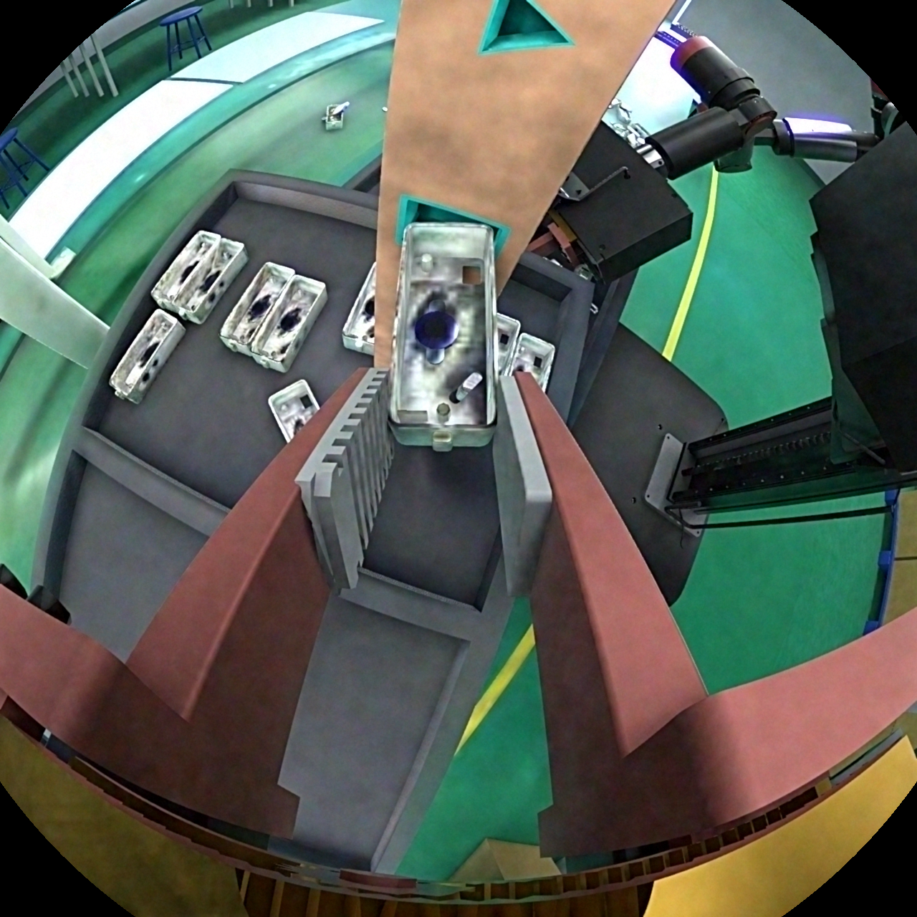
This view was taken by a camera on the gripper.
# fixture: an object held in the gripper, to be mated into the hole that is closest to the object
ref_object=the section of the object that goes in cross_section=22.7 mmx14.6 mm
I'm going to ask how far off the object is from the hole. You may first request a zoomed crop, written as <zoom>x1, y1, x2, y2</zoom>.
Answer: <zoom>220, 140, 580, 500</zoom>
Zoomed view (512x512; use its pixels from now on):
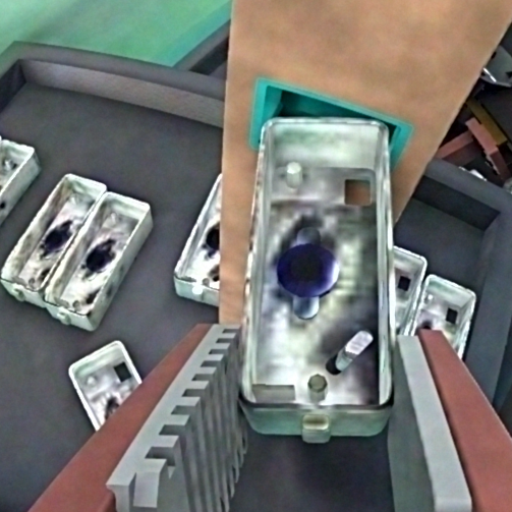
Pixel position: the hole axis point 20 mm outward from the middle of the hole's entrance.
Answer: (295, 209)
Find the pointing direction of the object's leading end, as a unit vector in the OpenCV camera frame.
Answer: [0.01, -0.98, 0.21]
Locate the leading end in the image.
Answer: (325, 138)
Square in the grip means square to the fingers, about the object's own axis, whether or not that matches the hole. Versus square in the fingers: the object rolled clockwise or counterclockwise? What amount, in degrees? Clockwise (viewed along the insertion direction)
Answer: 1° clockwise
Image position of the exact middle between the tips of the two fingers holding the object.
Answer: (317, 388)
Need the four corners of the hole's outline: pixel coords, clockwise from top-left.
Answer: (266, 84), (402, 127), (376, 183), (258, 146)
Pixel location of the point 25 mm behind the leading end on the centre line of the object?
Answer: (321, 241)
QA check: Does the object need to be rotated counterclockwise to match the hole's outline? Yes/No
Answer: No
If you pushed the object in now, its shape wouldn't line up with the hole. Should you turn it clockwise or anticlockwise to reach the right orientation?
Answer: Turn it clockwise.
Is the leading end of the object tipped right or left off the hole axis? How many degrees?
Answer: 14° left
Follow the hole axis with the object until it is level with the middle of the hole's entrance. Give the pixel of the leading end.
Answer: (327, 134)
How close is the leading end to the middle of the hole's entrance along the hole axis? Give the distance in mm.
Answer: 1.4 mm
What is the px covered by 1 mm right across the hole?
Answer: 5.1
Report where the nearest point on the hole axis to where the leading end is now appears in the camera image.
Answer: (323, 140)
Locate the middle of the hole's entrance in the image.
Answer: (325, 135)
